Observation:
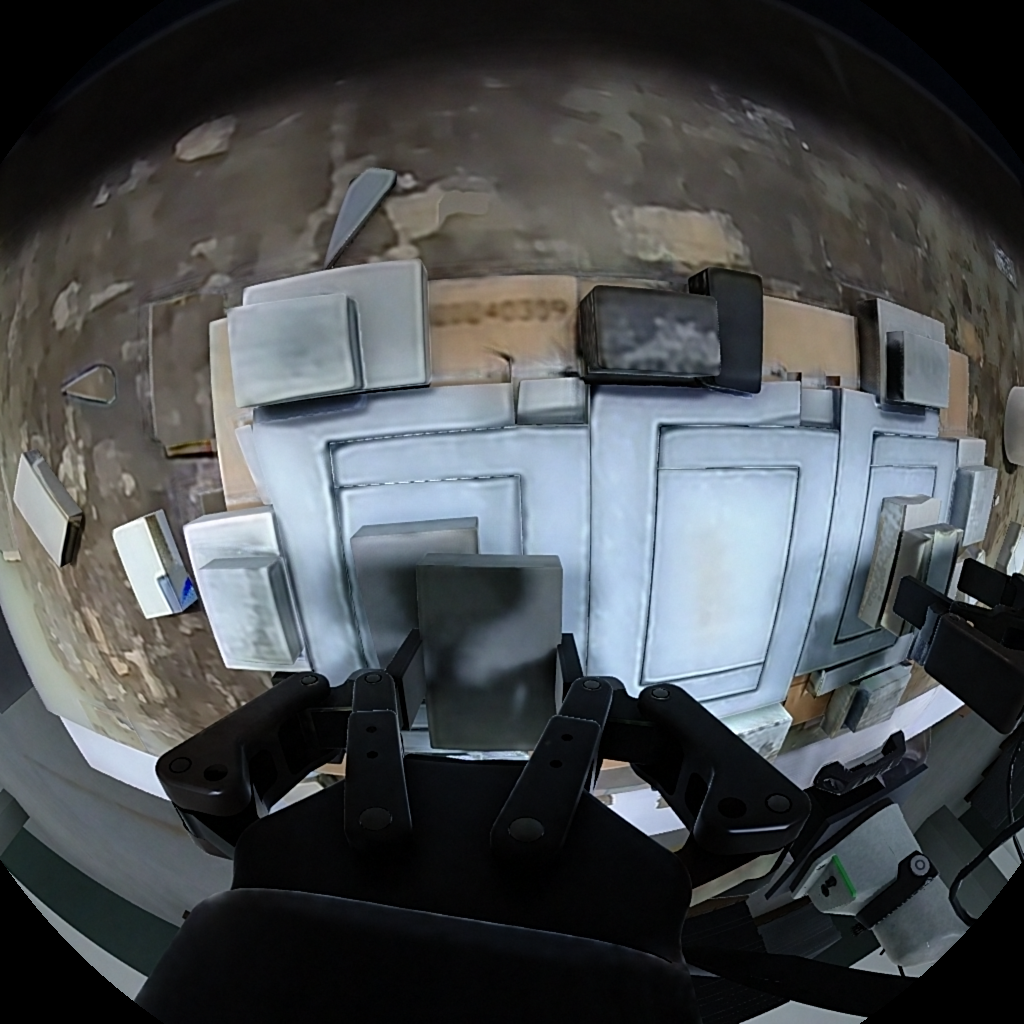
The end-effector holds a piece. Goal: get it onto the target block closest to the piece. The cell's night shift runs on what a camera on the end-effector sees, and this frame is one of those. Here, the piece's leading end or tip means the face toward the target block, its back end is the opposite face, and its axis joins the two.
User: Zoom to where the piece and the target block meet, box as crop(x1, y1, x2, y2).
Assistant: crop(280, 400, 760, 880)
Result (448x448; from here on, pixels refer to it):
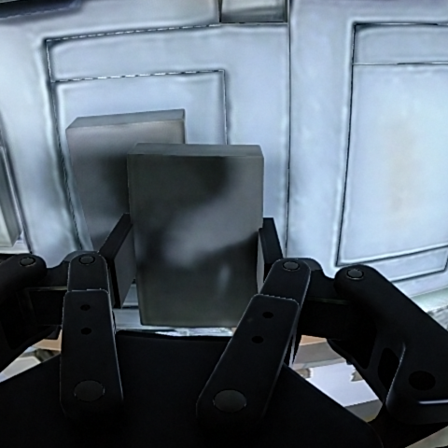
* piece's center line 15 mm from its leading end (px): (197, 249)

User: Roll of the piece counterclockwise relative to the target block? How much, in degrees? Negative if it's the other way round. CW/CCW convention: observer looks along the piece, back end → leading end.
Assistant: -3

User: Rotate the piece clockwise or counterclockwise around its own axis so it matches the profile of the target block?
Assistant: counterclockwise
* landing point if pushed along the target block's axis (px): (199, 217)
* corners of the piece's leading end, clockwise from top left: (136, 142), (262, 143), (255, 305), (147, 301)
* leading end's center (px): (199, 232)

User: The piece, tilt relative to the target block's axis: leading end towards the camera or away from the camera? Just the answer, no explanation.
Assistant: away

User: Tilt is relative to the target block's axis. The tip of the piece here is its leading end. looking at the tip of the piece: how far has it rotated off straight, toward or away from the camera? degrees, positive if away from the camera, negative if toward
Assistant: +6°

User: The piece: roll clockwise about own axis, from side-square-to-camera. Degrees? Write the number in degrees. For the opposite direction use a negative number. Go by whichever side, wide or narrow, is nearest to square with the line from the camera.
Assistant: -9
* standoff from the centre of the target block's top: 1.2 cm
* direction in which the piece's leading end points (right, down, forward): [0.03, -0.15, 0.99]

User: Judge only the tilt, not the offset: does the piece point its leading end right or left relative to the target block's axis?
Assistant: right

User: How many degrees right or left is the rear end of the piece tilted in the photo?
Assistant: 5° left.
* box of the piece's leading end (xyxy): [136, 142, 262, 305]
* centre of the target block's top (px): (134, 210)
